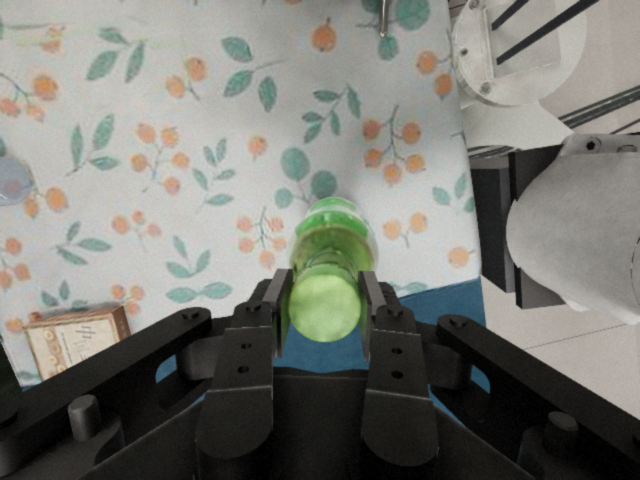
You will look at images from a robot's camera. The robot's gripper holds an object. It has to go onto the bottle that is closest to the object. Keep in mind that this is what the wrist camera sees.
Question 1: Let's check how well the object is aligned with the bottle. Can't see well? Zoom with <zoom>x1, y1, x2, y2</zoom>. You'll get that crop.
<zoom>260, 230, 380, 350</zoom>
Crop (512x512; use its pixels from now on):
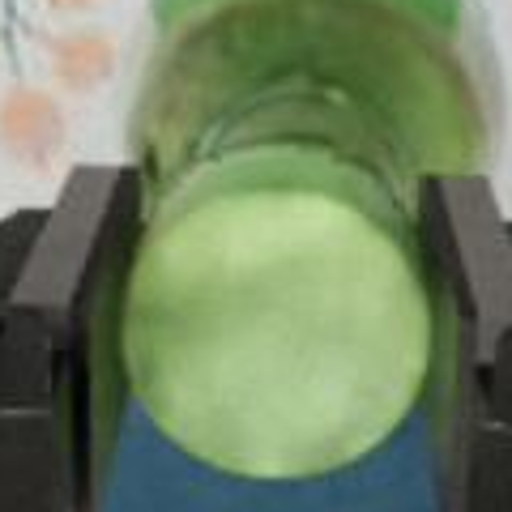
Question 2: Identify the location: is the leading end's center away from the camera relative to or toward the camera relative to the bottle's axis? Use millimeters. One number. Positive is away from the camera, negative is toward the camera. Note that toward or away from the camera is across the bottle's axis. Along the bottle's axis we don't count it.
-2
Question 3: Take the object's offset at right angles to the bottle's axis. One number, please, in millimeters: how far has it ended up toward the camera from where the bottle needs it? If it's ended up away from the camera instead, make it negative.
+2 mm
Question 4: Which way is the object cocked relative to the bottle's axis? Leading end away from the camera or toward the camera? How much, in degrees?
0°
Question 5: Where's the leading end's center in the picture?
[279, 275]
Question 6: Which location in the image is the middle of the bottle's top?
[298, 235]
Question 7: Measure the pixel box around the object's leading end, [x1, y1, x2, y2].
[136, 137, 422, 408]
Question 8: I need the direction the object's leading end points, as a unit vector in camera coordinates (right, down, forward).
[0.04, -0.20, 0.98]
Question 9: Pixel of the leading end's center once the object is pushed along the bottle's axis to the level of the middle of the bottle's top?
[285, 216]
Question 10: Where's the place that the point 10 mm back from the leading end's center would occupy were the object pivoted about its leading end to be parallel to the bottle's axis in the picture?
[275, 311]
